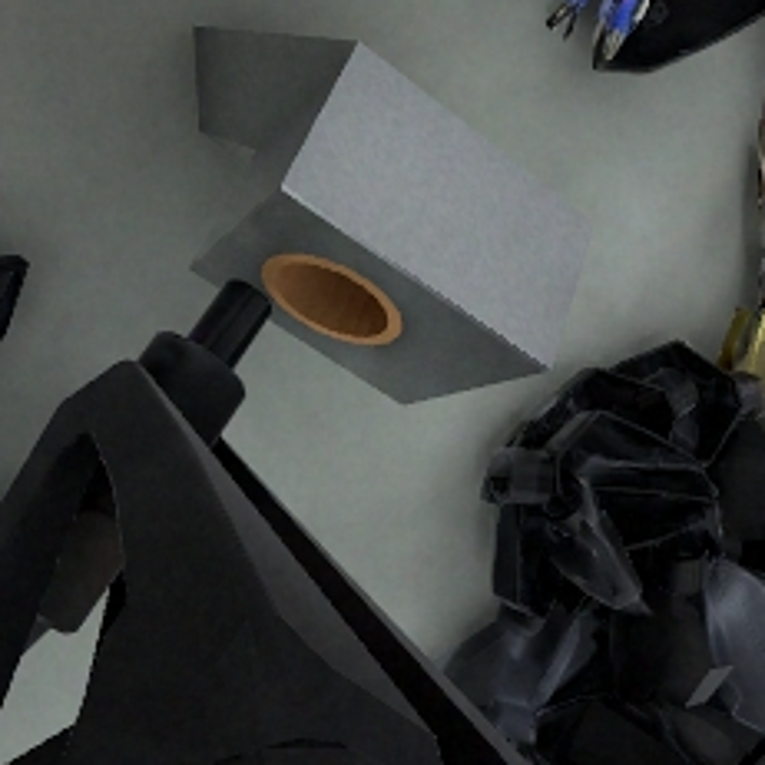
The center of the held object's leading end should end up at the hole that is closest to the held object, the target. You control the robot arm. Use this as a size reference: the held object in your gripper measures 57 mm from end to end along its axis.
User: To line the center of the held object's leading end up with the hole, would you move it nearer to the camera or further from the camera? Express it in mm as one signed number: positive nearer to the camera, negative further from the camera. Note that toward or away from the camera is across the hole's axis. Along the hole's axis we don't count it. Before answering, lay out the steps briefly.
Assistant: Leading end at x=250, y=294, hole at x=330, y=301
Gap along the axis ≈ 5.6 mm
Pushed straight in, it lands at x=264, y=267
Its miss has a component of 2.0 px nearer to the camera
Scale that way ≈ 2.62 px/mm
Offset = 2.0 / 2.62 = 0.8 mm
Final answer: -0.8

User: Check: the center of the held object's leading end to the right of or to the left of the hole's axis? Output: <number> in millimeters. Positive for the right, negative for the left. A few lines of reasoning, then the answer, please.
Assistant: Leading end at x=250, y=294, hole at x=330, y=301
Gap along the axis ≈ 5.6 mm
Pushed straight in, it lands at x=264, y=267
Its miss has a component of 74.0 px to the left
Scale that way ≈ 5.89 px/mm
Offset = 74.0 / 5.89 = 12.6 mm
Final answer: -12.6

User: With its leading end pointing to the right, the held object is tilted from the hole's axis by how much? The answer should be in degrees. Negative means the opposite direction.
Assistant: 7

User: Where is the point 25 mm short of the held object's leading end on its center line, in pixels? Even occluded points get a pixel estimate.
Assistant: x=163, y=419

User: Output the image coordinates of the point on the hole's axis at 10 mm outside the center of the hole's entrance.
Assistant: x=307, y=351

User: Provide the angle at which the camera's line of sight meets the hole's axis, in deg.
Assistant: 64°

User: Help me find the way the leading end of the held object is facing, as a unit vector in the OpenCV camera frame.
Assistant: [0.53, -0.78, 0.35]

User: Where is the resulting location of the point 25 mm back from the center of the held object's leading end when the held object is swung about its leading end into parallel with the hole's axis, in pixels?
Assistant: x=181, y=426
